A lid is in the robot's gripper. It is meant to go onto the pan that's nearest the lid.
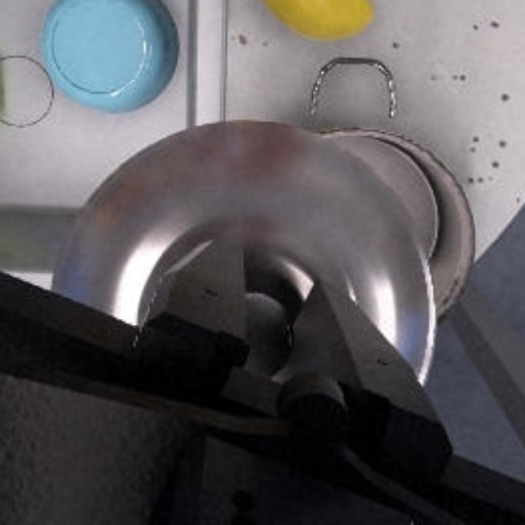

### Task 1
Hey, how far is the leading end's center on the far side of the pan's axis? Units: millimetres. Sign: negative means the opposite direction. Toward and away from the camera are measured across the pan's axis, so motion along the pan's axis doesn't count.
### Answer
-18.7
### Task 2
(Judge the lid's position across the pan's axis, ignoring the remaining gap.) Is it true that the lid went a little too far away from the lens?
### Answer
No
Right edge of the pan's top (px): [476, 233]
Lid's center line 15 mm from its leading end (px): [248, 328]
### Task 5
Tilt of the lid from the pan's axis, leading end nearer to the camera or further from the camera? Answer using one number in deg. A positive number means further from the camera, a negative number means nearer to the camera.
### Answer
11
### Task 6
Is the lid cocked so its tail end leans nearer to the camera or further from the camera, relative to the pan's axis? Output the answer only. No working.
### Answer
Nearer
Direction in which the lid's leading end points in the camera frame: [-0.05, 0.05, 1.00]
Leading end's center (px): [245, 313]
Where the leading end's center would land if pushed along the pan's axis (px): [260, 212]
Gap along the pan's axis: 94.3 mm
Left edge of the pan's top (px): [233, 259]
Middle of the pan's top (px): [353, 246]
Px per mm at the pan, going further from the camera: 2.3
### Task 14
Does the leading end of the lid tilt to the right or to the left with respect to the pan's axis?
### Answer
Left
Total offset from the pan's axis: 40.5 mm
